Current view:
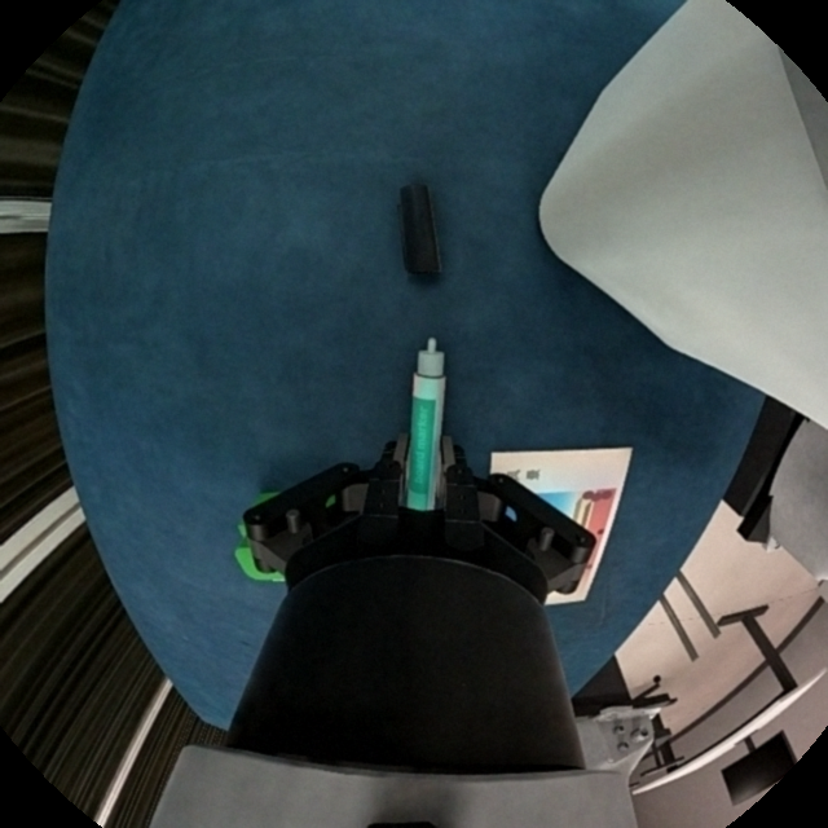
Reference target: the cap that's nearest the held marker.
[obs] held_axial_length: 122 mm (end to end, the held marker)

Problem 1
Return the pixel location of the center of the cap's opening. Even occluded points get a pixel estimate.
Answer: x=424, y=272

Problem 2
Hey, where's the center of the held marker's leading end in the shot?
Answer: x=432, y=338

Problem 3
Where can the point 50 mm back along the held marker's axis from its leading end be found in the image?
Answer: x=425, y=431

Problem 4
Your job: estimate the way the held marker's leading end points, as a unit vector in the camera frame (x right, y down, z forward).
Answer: [0.05, -0.94, -0.33]

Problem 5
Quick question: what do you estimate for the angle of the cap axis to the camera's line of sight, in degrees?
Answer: 88 degrees

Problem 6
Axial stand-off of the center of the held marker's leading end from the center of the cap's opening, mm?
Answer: 33.1 mm

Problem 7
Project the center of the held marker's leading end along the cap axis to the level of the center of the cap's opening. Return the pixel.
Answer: x=425, y=272

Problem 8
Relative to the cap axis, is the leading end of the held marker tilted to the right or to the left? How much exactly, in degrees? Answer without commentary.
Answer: right, 10 degrees

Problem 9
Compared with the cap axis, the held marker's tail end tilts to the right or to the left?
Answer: left

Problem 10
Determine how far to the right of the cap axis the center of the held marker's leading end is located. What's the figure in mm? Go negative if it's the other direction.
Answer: 0.3
